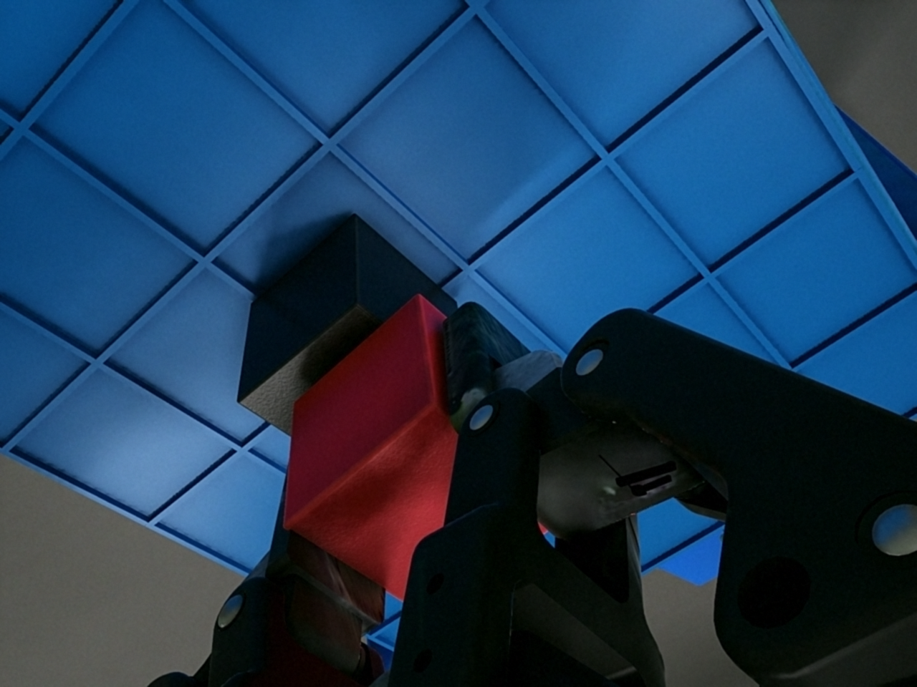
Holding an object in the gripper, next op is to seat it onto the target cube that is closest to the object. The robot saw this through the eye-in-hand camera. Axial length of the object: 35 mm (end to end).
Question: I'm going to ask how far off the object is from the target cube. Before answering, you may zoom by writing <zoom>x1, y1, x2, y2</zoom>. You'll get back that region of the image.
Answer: <zoom>190, 157, 720, 687</zoom>
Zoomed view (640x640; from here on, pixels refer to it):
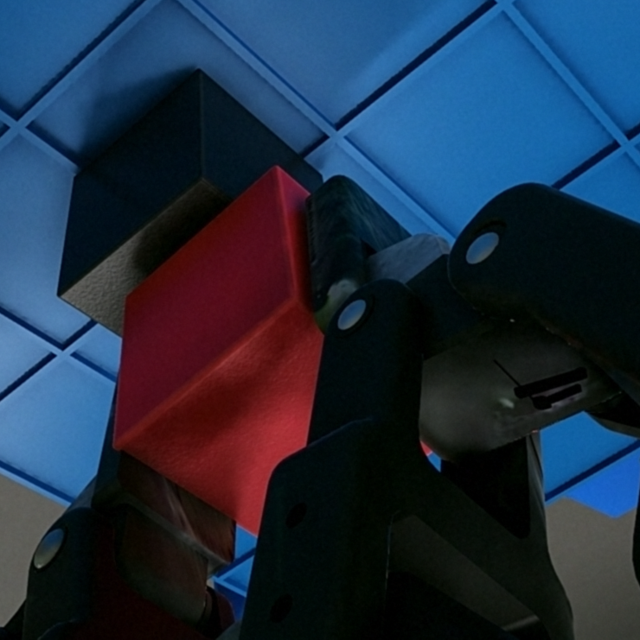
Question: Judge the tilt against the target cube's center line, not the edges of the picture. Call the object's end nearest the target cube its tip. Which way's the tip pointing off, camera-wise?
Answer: Away from the camera.
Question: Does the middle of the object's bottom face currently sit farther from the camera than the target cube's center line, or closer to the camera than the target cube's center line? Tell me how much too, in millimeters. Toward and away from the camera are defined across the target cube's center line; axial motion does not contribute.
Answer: 2.8 mm closer
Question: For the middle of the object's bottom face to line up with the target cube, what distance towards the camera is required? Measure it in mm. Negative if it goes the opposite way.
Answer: -2.8
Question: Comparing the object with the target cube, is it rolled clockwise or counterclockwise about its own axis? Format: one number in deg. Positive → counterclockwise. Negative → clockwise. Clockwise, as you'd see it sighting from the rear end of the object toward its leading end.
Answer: 1
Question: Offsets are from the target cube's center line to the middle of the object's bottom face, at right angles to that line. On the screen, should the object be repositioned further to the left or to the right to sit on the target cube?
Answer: It should be repositioned further to the left.
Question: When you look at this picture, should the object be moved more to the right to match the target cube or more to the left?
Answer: left
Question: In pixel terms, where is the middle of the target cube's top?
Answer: (202, 293)
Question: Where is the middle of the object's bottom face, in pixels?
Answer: (273, 291)
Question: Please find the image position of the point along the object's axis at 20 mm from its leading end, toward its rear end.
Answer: (282, 369)
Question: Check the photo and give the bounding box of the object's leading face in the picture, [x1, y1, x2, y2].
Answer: [124, 162, 418, 401]
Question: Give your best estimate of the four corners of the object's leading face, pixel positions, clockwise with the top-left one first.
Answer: (124, 296), (275, 162), (418, 286), (271, 401)
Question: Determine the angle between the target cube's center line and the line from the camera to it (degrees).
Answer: 42
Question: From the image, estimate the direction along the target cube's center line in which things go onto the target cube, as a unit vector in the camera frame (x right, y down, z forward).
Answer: [-0.11, -0.62, 0.78]
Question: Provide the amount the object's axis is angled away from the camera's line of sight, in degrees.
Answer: 36
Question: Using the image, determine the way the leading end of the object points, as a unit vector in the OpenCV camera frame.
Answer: [-0.11, -0.54, 0.84]
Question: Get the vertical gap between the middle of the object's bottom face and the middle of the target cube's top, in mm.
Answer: 3.7
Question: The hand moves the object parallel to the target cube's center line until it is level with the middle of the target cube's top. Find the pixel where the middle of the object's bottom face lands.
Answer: (272, 276)
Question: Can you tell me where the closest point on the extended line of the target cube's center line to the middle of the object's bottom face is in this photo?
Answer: (202, 308)
